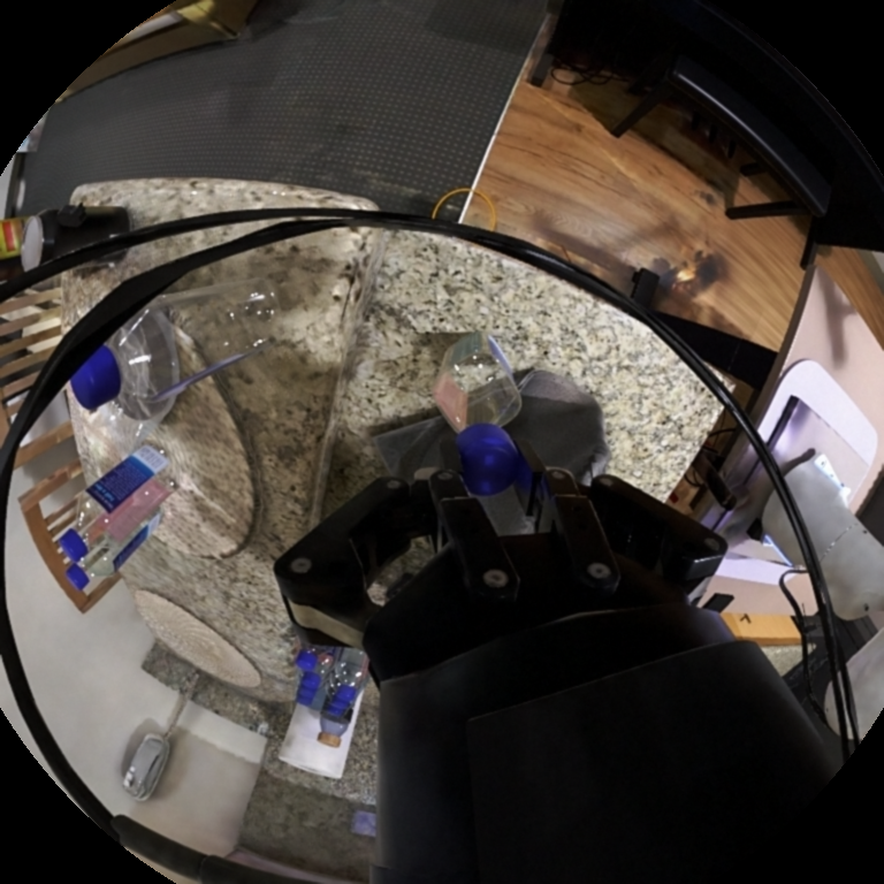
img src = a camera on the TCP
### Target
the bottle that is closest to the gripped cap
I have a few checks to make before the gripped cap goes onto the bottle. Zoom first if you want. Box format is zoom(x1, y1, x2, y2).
zoom(390, 320, 570, 500)
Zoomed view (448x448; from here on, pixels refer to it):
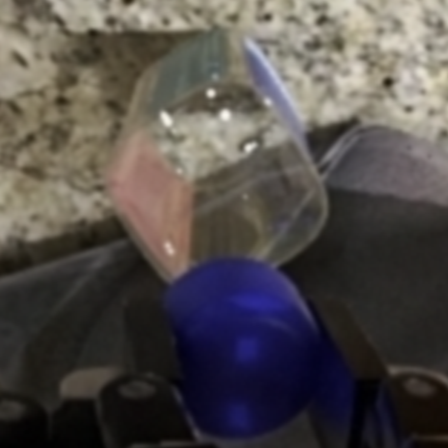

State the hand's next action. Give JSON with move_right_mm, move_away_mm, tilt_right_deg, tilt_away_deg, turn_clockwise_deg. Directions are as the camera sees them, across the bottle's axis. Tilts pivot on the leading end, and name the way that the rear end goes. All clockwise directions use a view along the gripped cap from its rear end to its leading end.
{"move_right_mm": -2.9, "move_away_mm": 10.2, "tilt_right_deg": -9, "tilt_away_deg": 2, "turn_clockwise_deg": 0}

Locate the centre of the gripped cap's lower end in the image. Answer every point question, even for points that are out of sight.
(228, 329)

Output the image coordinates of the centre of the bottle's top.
(216, 253)

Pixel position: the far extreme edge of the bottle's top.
(216, 296)

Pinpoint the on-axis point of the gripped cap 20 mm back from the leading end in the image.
(247, 379)

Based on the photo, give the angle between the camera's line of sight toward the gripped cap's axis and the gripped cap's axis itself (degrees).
28 degrees

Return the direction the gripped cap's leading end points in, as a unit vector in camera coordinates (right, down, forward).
[-0.07, -0.42, 0.91]

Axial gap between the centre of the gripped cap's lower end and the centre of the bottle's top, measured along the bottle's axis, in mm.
61.7 mm

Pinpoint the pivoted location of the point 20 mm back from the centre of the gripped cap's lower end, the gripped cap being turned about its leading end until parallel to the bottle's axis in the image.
(228, 382)

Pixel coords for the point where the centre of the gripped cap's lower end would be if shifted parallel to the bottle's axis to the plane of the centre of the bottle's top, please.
(227, 217)
